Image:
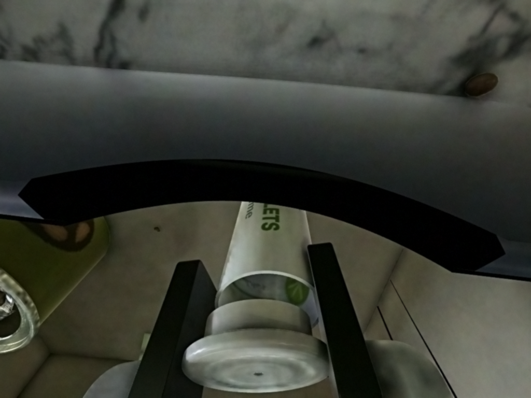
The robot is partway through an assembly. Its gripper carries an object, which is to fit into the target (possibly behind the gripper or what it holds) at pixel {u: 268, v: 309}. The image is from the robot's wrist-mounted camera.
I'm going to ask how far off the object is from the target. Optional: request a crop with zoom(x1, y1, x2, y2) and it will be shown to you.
zoom(120, 158, 360, 398)
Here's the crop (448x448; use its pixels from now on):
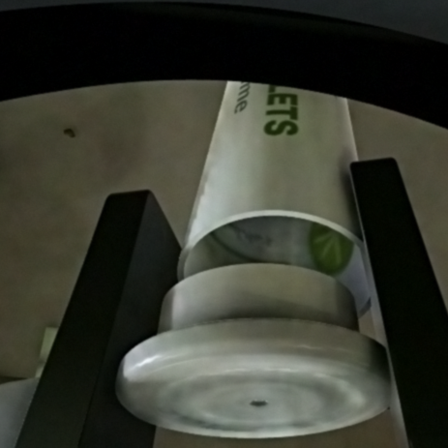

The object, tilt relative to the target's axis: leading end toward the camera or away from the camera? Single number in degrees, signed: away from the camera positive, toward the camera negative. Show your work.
If it were straight, the object would be seen about 58° from end-on
It's seen about 67° from end-on
Its back end leans 67 - 58 = 9° away from the camera, so its leading end points toward the camera
Answer: -9

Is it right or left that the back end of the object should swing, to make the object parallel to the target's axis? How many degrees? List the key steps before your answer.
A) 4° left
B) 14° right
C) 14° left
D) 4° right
Leading end at (259,311)
10 mm back along its center line: (258,394)
If it were straight, that would be at (253,388)
The difference has a component of 5.6 px right
At about 8.05 px/mm, that's 5.6 / 8.05 = 0.7 mm
Its back end leans asin(0.7 / 10) = 4° that way, so its leading end points left
Answer: A

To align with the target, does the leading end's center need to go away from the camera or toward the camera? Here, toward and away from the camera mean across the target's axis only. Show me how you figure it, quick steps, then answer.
Leading end at (259,311), target at (277,282)
Gap along the axis ≈ 3.4 mm
Pushed straight in, it lands at (260,289)
Its miss has a component of 8.1 px away from the camera
Scale that way ≈ 4.29 px/mm
Offset = 8.1 / 4.29 = 1.9 mm
Answer: Toward
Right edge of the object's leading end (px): (354,311)
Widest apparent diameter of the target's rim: 190 px
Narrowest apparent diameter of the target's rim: 121 px
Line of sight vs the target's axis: 54°
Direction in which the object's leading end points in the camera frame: [-0.02, -0.64, 0.77]
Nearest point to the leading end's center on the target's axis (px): (276,304)
